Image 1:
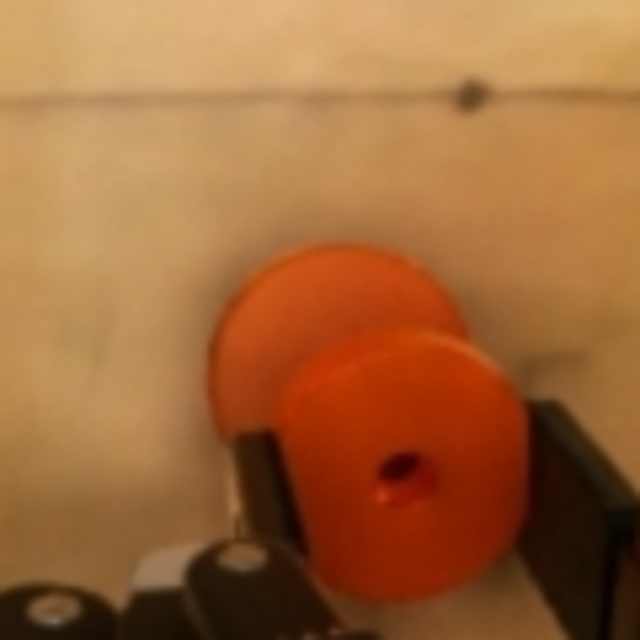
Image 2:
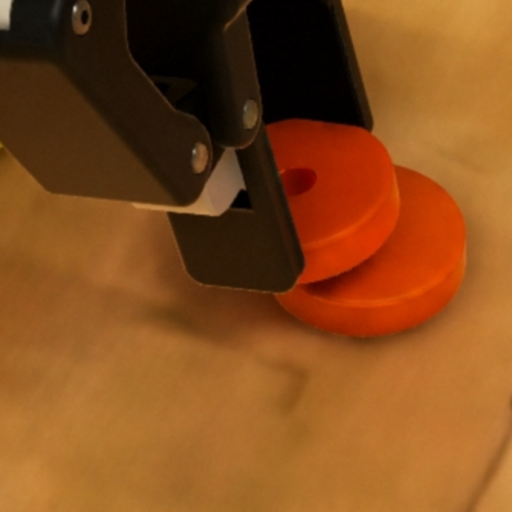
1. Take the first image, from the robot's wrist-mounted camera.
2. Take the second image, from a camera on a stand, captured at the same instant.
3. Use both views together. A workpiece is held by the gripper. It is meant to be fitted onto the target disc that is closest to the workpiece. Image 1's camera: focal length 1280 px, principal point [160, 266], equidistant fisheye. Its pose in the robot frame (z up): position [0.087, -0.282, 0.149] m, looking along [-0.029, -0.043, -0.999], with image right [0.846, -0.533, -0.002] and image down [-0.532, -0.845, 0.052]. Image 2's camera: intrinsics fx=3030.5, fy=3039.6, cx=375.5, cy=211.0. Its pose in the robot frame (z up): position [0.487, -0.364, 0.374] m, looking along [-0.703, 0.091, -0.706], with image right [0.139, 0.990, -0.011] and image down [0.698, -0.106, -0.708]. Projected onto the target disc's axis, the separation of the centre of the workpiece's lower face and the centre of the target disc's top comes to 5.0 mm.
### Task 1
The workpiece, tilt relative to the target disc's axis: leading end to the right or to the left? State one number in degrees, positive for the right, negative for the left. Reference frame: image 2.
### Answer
+8
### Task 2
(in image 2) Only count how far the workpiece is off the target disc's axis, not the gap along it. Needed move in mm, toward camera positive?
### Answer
-1.3 mm
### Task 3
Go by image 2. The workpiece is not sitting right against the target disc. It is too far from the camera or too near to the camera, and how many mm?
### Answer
Too near to the camera, by 1.3 mm.
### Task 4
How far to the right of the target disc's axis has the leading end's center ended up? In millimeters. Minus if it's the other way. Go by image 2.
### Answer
-11.2
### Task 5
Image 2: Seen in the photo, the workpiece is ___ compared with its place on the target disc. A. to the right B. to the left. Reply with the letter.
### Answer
B
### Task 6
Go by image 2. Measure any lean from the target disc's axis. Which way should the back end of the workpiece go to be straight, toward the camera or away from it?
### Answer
Toward the camera, by 3°.
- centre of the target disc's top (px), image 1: [345, 381]
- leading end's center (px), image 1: [393, 455]
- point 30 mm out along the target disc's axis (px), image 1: [381, 418]
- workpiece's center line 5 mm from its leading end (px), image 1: [400, 468]
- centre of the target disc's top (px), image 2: [364, 230]
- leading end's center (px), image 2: [303, 217]
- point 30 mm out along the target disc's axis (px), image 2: [361, 111]
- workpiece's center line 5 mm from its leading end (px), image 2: [298, 197]
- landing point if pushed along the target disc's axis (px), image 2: [303, 236]
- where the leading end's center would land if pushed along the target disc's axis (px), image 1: [386, 448]
